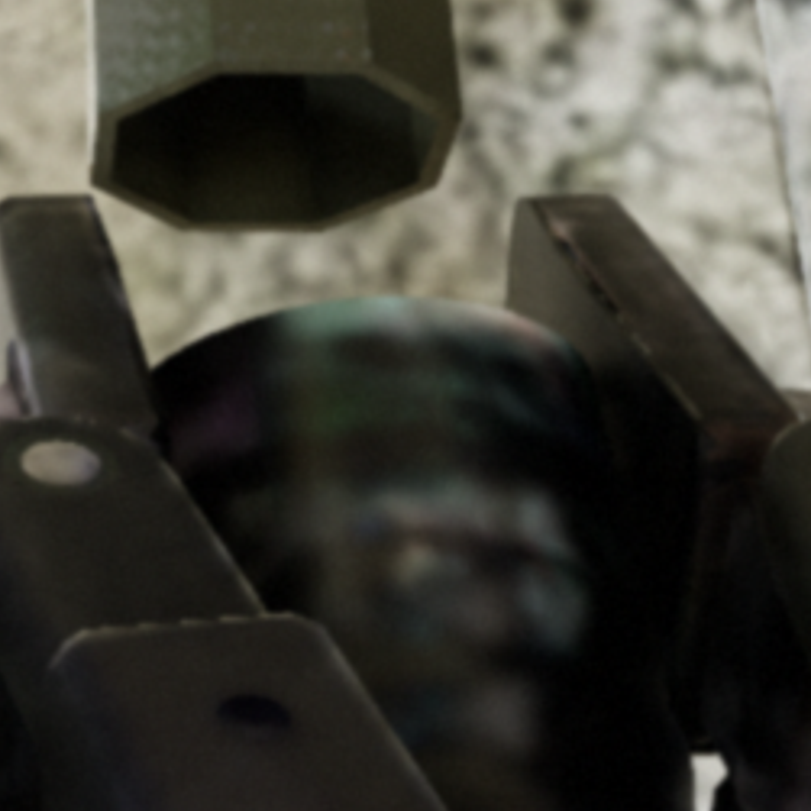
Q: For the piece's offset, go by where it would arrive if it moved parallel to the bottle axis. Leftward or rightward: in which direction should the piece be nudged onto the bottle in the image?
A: Leftward
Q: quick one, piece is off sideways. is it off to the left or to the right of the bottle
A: to the right
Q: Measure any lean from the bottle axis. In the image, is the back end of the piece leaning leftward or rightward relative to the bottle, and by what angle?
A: Rightward, 4.8°
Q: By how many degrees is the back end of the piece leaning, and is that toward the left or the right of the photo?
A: 4.8°, toward the right.
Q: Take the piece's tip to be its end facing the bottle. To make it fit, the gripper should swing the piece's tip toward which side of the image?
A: Right
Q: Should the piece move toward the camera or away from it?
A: toward
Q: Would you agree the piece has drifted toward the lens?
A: No
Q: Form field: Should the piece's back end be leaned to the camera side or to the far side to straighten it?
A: The back end should be leaned 8.0° to the far side.
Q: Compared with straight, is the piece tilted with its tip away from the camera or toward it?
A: It's tilted with its tip away from the camera.
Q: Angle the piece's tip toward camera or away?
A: toward
